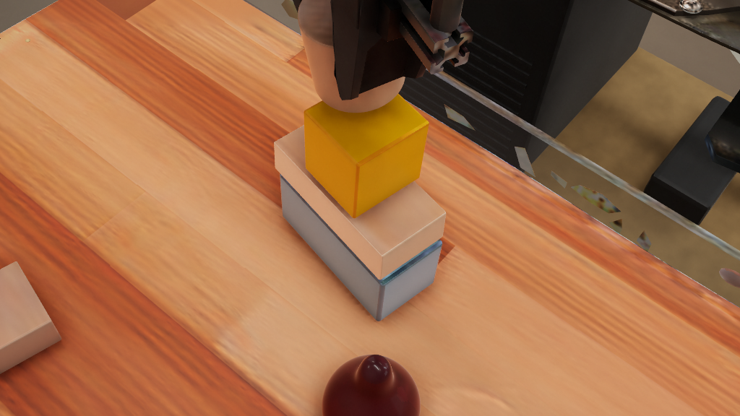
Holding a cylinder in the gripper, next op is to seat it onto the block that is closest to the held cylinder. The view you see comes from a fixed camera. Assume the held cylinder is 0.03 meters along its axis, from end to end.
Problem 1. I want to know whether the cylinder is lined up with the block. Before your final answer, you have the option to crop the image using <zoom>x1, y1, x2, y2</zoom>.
<zoom>260, 0, 500, 240</zoom>
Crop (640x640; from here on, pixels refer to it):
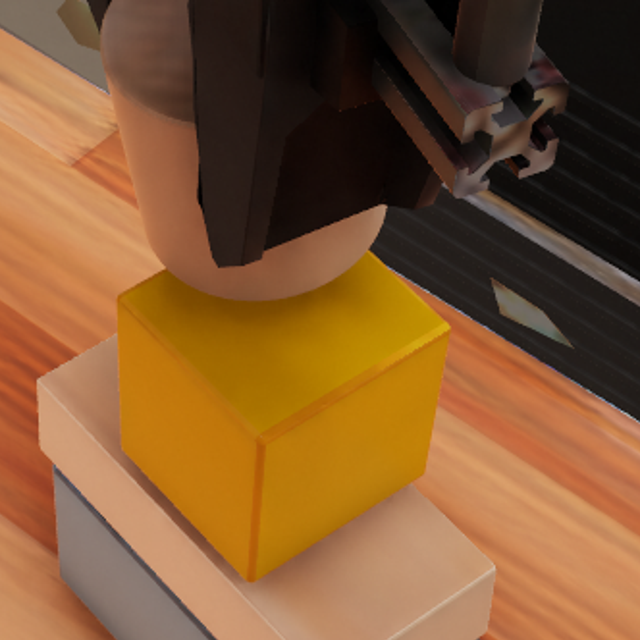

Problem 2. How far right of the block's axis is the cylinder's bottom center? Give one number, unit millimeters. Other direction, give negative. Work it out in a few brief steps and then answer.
Bottom at [265, 205], block at [283, 309]
Gap along the axis ≈ 5.4 mm
Pushed straight on, it lands at [263, 237]
Its miss has a component of 24.1 px left
Scale that way ≈ 8.38 px/mm
Offset = 24.1 / 8.38 = 2.9 mm
So: -2.9

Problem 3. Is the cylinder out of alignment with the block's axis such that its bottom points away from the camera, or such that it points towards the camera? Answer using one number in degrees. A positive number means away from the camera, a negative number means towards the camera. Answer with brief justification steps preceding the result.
Bottom at [265, 205]
10 mm back along its center line: [255, 149]
If it were straight, that would be at [268, 144]
The difference has a component of 4.8 px towards the camera
At about 6.16 px/mm, that's 4.8 / 6.16 = 0.8 mm
Its top leans asin(0.8 / 10) = 5° that way, so its bottom points away from the camera
So: 5

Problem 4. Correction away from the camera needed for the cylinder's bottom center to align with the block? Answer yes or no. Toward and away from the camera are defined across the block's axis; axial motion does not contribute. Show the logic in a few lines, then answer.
Bottom at [265, 205], block at [283, 309]
Gap along the axis ≈ 5.4 mm
Pushed straight on, it lands at [263, 237]
Its miss has a component of 70.5 px away from the camera
Scale that way ≈ 6.22 px/mm
Offset = 70.5 / 6.22 = 11.3 mm
So: no

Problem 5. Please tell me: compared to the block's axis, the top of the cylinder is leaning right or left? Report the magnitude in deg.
8 deg left

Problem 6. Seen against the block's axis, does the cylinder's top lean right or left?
left
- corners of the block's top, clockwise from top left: [111, 293], [304, 185], [456, 325], [261, 444]
